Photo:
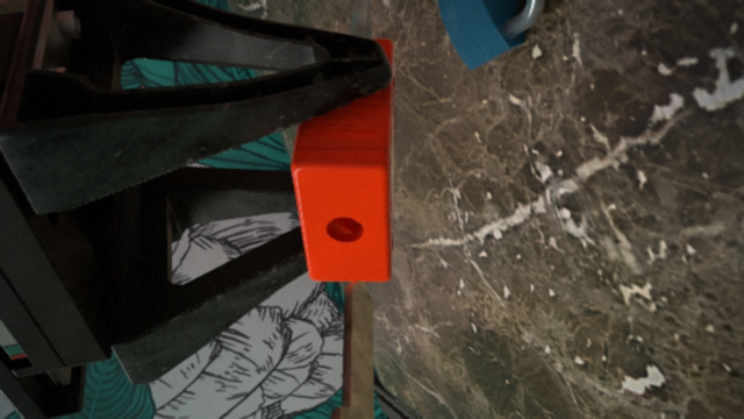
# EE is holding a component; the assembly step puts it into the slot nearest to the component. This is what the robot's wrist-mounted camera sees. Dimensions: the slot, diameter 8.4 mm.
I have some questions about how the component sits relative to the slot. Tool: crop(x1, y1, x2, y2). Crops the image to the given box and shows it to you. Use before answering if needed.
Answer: crop(240, 160, 470, 390)
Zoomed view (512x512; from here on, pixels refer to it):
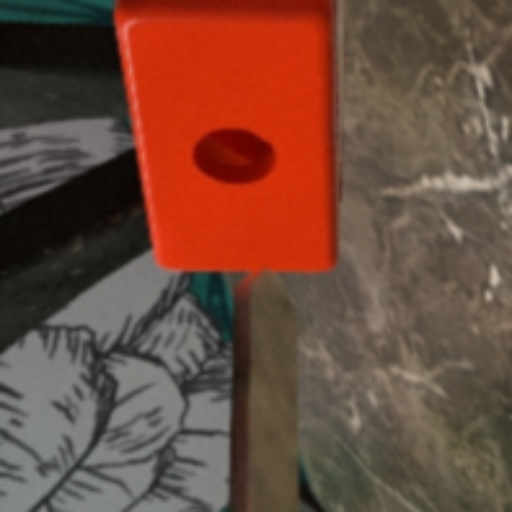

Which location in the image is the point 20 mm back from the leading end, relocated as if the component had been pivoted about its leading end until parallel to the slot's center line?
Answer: [252, 467]

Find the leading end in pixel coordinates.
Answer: [265, 276]

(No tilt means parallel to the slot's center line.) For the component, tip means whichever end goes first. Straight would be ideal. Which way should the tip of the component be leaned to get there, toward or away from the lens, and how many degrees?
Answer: Away from the lens, 2°

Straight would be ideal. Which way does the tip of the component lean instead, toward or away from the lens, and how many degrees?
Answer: Toward the lens, 2°

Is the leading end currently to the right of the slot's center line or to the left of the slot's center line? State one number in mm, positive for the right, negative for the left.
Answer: 4

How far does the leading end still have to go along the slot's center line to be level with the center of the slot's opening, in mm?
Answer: 14 mm

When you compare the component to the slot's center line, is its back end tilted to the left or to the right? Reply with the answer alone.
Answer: Right

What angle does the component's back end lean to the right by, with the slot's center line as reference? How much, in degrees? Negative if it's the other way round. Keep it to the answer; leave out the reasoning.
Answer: 3

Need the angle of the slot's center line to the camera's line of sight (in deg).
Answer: 49°

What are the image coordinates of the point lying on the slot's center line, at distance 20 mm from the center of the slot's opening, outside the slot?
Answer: [219, 322]

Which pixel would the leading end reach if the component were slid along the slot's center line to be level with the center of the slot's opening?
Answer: [273, 159]

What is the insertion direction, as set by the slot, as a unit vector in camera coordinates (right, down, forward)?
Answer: [0.04, -0.73, 0.69]

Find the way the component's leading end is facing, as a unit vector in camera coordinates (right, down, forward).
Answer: [0.00, -0.75, 0.66]

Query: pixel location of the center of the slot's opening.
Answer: [234, 156]
